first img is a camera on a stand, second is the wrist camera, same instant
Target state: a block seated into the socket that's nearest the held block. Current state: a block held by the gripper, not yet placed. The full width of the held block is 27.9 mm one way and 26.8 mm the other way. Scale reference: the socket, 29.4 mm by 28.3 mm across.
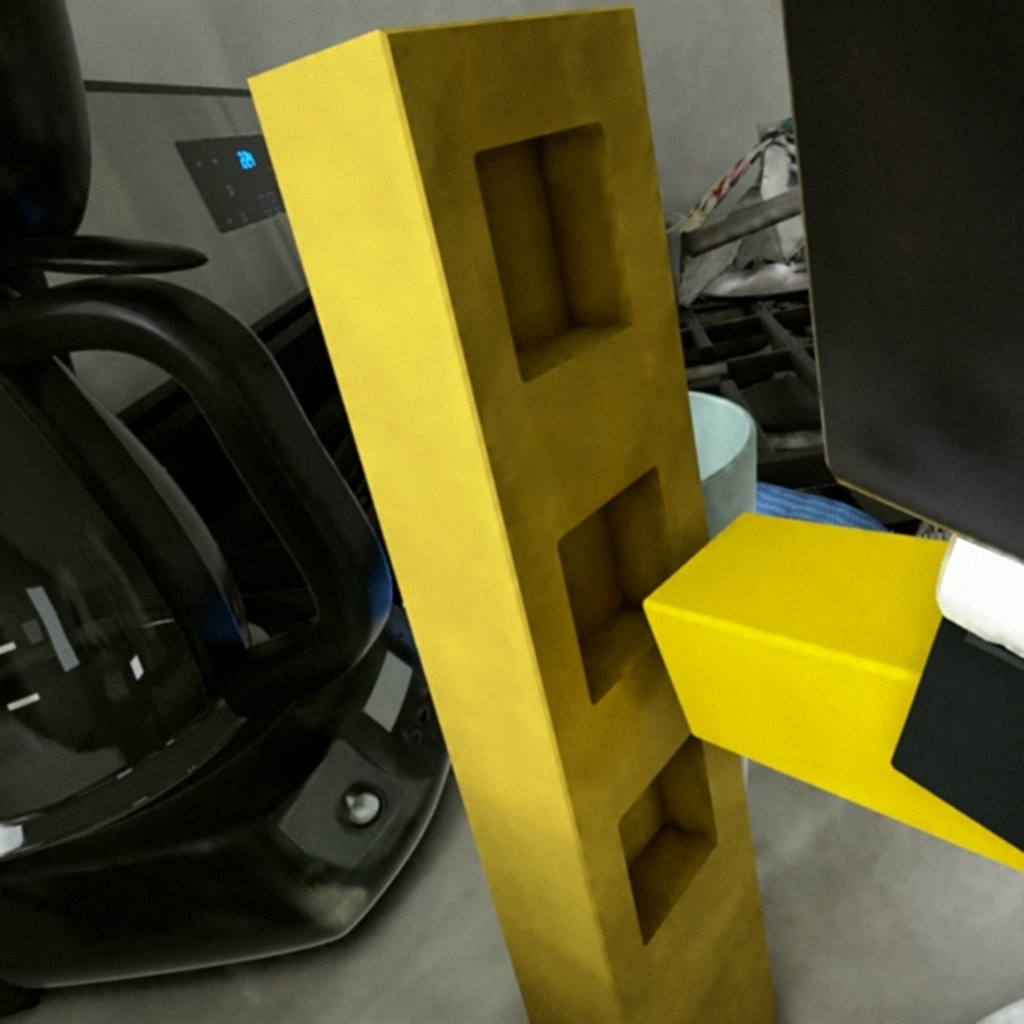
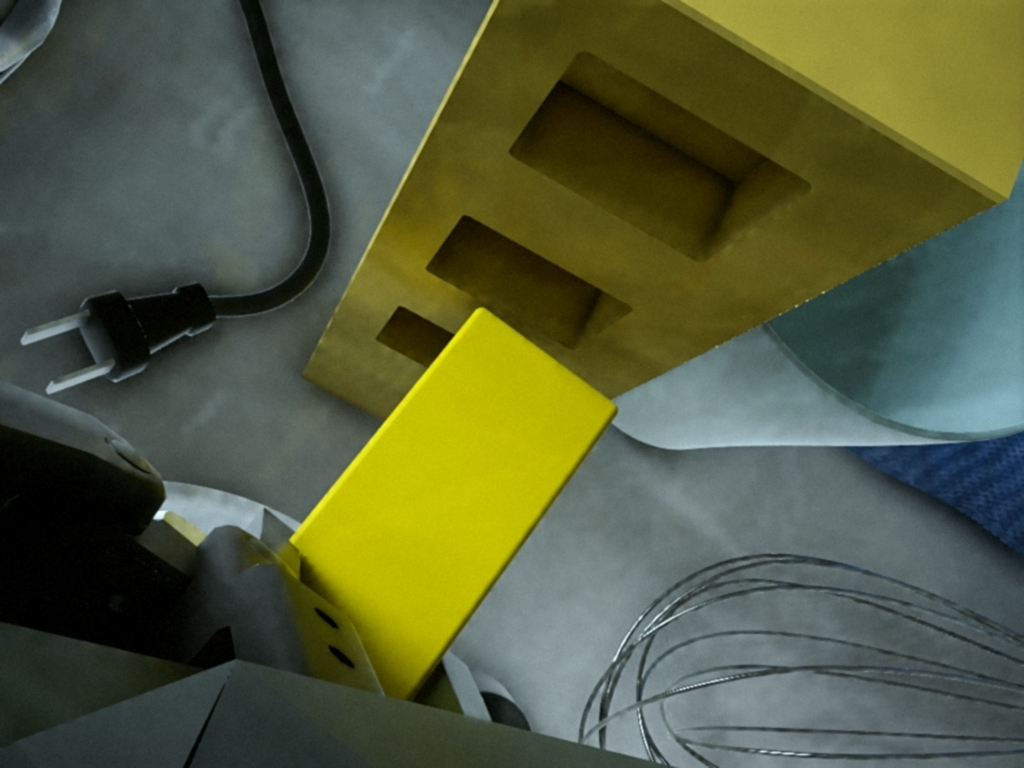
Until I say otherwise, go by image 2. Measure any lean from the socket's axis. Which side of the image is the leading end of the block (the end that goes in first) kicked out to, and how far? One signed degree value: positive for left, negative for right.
-11.0°

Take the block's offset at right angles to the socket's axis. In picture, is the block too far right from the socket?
Yes

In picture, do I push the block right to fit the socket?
No

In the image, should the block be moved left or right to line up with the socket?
Left

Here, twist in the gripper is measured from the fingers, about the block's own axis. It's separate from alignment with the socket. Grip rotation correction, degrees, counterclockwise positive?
-14.0°

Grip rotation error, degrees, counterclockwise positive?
+14.0°

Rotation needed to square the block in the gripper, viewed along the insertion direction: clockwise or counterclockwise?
Clockwise

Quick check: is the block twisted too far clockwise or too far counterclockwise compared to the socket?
counterclockwise

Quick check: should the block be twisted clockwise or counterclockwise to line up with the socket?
clockwise

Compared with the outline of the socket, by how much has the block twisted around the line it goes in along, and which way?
Anticlockwise, 8.1°.

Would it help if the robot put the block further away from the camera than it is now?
No

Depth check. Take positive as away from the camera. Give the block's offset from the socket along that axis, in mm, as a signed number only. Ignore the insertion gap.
+12.8

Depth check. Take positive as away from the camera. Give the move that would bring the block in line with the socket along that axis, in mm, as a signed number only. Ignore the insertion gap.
-12.8

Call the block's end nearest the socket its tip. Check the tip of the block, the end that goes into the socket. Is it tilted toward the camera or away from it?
Away from it

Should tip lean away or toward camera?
toward

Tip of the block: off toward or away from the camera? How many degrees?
Away, 6.3°
